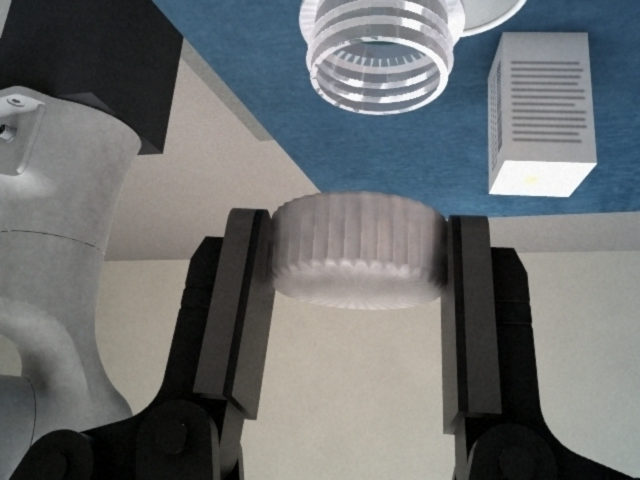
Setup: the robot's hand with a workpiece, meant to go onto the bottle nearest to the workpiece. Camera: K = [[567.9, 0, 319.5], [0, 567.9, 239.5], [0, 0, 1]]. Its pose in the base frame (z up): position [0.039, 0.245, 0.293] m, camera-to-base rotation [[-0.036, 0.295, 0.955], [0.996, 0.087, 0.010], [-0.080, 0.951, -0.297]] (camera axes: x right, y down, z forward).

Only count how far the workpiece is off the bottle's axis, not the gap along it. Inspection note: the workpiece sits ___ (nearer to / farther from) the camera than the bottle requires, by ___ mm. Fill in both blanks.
Farther from, 2.4 mm

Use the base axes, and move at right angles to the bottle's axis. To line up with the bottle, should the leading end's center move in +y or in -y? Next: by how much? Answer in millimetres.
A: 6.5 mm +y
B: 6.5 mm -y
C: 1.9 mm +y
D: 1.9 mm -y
C
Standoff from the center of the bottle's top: 33.5 mm

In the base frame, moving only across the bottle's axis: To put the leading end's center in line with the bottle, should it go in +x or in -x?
-x

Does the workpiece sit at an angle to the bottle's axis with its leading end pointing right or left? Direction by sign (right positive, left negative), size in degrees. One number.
-1

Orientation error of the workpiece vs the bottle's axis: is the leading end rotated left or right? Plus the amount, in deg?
Left, 1°

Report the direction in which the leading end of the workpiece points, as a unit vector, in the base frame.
[0.03, -0.01, -1.00]

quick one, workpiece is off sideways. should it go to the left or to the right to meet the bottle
to the right

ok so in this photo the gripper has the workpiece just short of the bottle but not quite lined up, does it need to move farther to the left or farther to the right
farther to the right
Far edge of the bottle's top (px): [375, 115]
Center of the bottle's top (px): [378, 80]
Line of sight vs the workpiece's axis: 70°

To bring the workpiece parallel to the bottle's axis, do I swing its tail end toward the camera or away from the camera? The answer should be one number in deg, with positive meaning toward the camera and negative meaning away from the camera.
-1

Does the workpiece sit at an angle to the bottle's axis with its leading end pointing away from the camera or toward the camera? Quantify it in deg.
Away, 1°
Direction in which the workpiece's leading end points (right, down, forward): [0.07, -0.94, 0.32]
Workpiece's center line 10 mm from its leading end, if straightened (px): [356, 272]

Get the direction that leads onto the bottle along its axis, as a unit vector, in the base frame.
[0.00, 0.00, -1.00]
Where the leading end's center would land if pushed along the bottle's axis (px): [367, 86]
